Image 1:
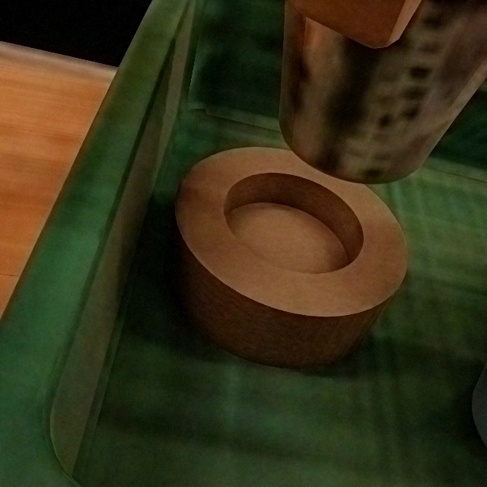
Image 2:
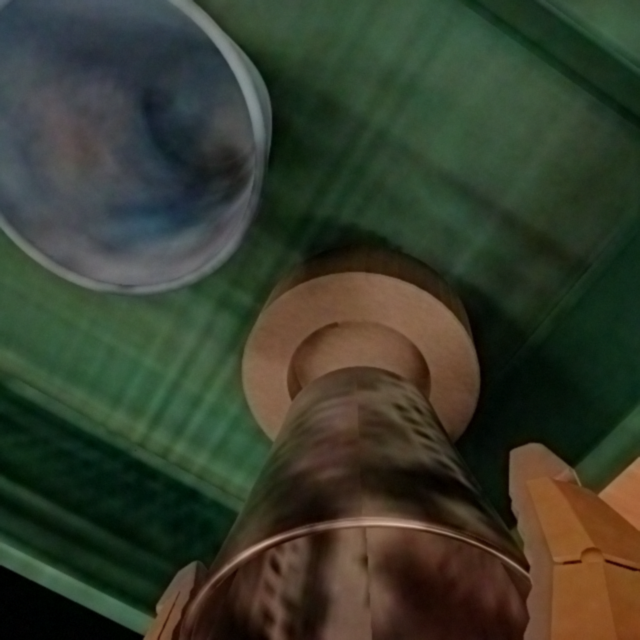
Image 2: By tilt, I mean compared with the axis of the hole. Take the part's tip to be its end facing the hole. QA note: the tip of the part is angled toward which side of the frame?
Left
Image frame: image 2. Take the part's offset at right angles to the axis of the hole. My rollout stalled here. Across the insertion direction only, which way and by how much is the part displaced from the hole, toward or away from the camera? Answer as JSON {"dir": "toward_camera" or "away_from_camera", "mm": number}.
{"dir": "toward_camera", "mm": 13.2}
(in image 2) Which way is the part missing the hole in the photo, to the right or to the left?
It's missing it to the right.
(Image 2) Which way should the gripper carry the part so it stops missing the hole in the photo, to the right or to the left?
It should carry it to the left.
